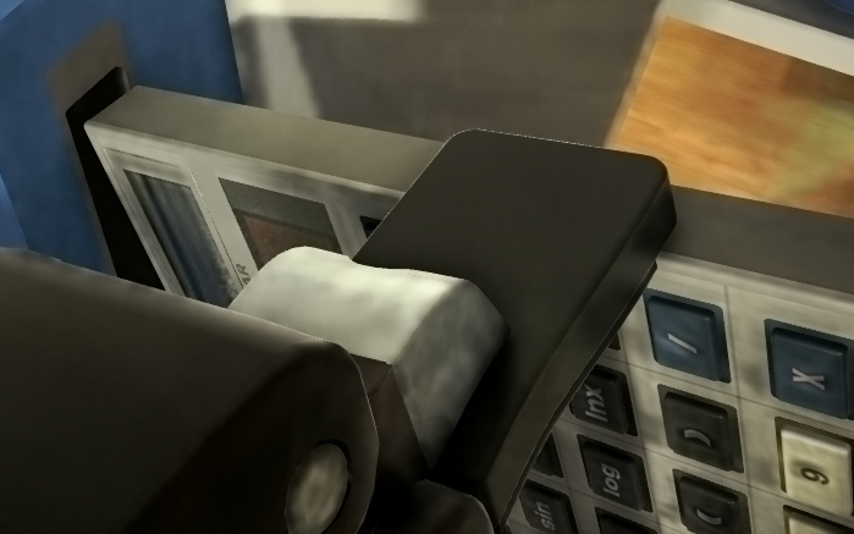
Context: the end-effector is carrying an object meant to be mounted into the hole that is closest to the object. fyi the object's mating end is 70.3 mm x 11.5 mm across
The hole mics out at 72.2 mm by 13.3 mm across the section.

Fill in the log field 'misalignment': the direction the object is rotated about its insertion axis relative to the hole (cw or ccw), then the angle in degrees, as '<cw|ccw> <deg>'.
ccw 2
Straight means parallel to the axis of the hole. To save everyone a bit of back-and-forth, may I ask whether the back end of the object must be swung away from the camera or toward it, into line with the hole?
Away
